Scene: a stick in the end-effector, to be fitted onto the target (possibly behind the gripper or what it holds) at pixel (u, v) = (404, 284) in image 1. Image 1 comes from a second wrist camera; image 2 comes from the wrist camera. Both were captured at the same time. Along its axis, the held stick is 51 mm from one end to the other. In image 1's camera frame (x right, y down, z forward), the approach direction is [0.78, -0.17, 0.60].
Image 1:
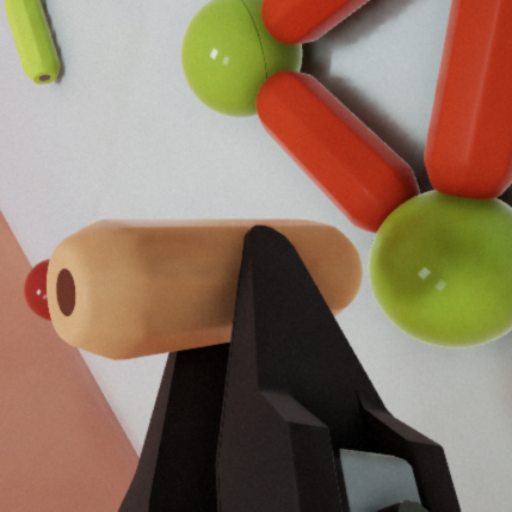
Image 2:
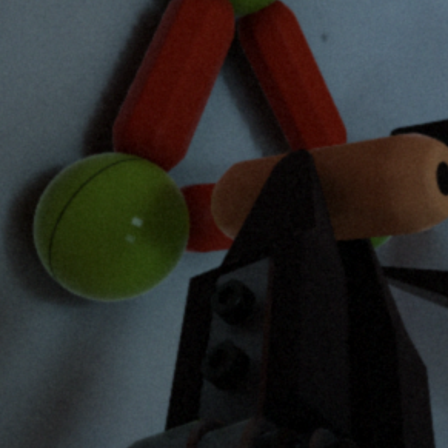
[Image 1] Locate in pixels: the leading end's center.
(335, 270)

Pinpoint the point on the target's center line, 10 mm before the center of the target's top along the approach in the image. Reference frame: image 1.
(374, 295)

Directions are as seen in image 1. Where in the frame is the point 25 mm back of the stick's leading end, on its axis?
(225, 279)

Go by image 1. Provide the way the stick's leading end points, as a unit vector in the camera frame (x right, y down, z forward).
[0.79, -0.04, 0.61]

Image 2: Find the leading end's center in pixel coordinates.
(231, 205)

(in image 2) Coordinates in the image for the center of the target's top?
(157, 224)

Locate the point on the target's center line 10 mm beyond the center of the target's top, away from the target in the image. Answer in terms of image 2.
(184, 223)

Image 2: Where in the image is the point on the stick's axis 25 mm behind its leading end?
(326, 193)

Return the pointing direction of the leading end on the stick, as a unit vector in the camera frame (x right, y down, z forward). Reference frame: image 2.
[-0.84, 0.13, 0.54]

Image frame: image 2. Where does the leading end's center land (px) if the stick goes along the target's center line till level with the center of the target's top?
(177, 209)

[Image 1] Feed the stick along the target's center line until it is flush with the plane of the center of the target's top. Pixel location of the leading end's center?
(395, 252)

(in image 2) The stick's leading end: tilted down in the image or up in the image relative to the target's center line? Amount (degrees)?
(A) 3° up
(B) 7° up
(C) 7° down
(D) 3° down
D

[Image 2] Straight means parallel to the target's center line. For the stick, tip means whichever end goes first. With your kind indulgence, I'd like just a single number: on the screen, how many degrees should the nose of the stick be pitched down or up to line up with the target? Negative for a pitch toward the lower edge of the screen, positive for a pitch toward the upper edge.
+3°
